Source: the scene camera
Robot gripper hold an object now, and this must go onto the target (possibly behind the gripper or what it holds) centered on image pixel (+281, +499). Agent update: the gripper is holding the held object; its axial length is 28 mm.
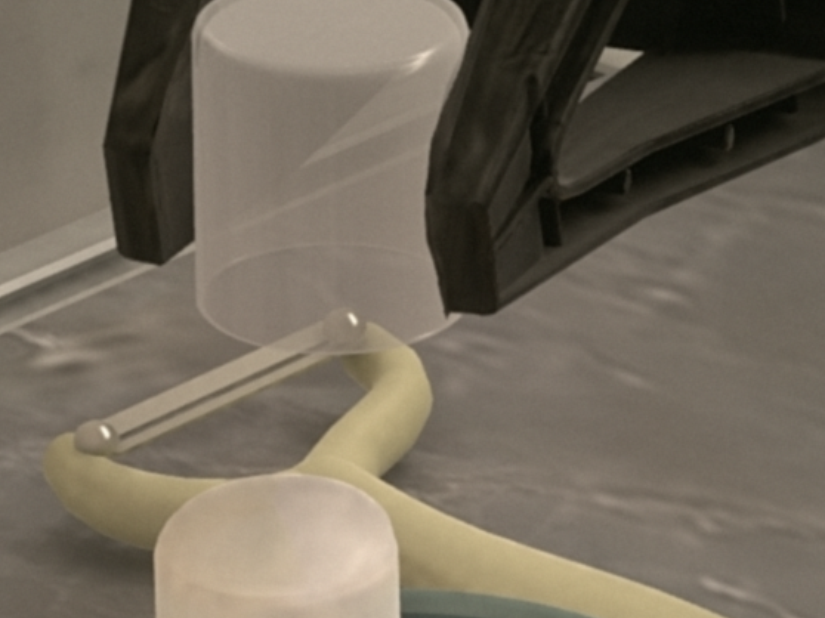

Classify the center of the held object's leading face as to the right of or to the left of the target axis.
right
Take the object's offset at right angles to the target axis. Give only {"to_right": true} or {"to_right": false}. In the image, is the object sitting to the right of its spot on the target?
{"to_right": true}
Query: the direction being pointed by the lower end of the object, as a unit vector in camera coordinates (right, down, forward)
[0.01, 0.89, 0.45]
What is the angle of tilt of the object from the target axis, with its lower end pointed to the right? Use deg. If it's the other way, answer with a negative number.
-1
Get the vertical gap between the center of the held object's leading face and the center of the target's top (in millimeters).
24.1
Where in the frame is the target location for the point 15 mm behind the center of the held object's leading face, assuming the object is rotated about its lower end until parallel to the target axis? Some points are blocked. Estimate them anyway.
(328, 149)
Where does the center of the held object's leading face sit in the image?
(333, 297)
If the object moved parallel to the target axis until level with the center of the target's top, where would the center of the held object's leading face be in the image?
(340, 529)
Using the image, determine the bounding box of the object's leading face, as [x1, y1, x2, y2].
[197, 242, 469, 355]
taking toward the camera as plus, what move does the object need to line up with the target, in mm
-6.6 mm
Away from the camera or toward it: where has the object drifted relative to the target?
Toward it
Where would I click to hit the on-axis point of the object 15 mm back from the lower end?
(331, 148)
